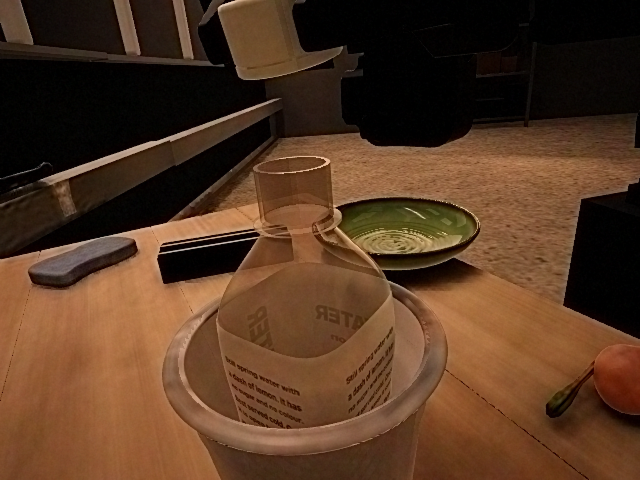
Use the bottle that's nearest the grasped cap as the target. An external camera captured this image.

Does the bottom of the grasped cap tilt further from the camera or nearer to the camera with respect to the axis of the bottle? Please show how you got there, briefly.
If it were straight, the grasped cap would be seen about 92° from end-on
It's seen about 81° from end-on
Its rear end leans 92 - 81 = 11° nearer to the camera, so its bottom points further from the camera
=> Further
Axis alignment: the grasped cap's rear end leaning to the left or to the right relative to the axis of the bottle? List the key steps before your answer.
Bottom at [290, 62]
10 mm back along its center line: [281, 26]
If it were straight, that would be at [286, 25]
The difference has a component of 5.7 px to the left
At about 3.45 px/mm, that's 5.7 / 3.45 = 1.7 mm
Its rear end leans asin(1.7 / 10) = 10° that way, so its bottom points to the right
=> Left
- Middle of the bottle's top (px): [291, 164]
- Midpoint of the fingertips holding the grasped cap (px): [243, 36]
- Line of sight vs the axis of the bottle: 79°
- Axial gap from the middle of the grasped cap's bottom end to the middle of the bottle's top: 29.7 mm
